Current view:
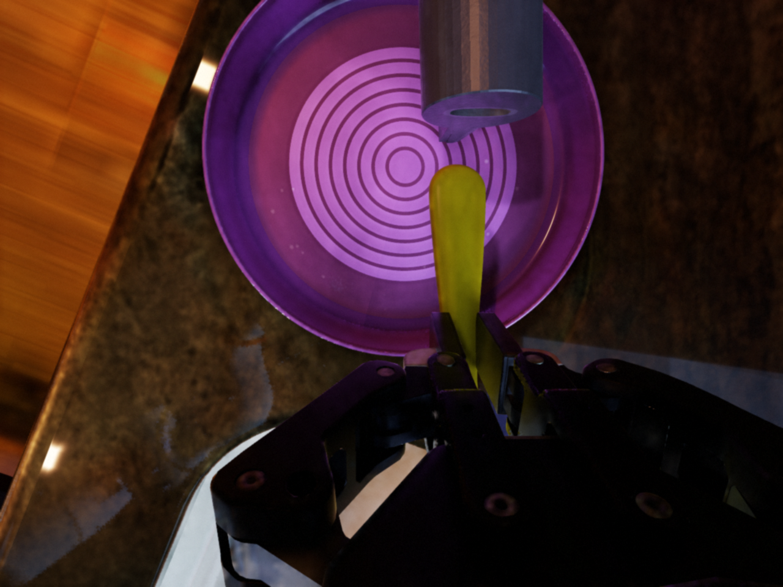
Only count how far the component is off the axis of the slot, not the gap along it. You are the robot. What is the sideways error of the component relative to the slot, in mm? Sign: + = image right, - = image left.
-9.6 mm

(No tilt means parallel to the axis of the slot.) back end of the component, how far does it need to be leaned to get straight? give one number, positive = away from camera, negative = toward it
+7°

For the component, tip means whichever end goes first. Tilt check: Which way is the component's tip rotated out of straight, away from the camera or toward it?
The tip is rotated 7° away from the camera.
